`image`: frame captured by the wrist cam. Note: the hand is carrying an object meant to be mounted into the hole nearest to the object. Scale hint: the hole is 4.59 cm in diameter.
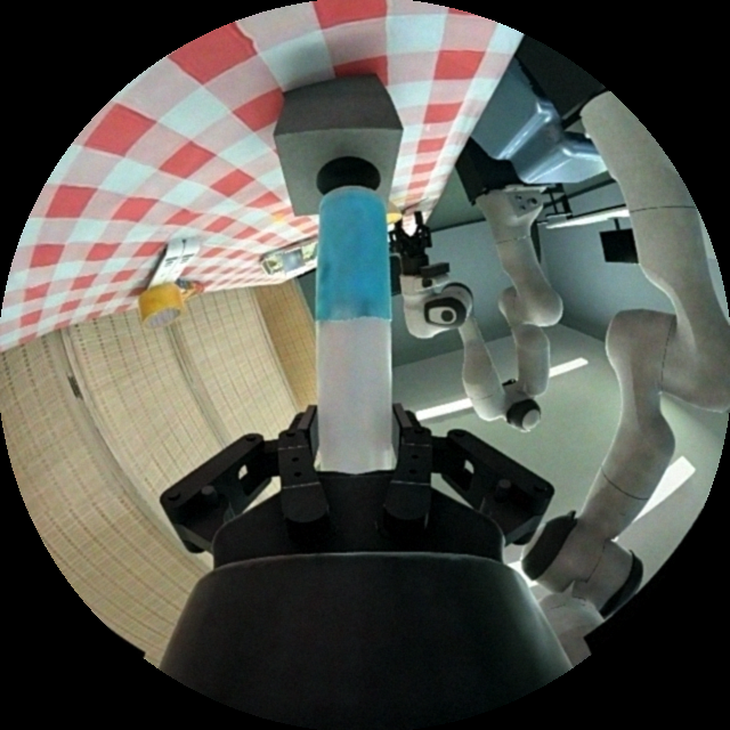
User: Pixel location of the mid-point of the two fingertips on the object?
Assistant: [355, 421]

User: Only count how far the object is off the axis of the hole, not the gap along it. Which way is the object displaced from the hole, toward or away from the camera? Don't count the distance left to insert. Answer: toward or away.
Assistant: away

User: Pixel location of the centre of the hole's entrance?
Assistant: [348, 180]

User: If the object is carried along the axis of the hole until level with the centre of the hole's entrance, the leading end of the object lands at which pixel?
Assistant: [351, 185]

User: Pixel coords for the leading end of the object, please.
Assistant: [352, 203]

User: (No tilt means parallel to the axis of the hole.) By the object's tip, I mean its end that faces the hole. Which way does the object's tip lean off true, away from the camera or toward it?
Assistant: Toward

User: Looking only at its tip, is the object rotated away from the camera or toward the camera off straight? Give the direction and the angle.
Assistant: Toward the camera, 7°

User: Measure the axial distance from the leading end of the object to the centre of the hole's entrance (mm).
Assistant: 19.4

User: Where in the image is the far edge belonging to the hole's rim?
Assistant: [349, 201]

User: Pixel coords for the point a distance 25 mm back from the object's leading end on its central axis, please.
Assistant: [352, 233]

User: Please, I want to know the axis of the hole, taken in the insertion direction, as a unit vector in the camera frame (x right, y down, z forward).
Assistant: [-0.07, -0.99, 0.12]

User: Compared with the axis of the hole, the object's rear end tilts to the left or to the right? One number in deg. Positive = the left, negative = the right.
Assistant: 3

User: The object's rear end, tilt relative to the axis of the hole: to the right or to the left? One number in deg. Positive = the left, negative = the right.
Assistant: 3

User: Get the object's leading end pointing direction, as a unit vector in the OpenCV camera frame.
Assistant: [-0.02, -1.00, 0.00]
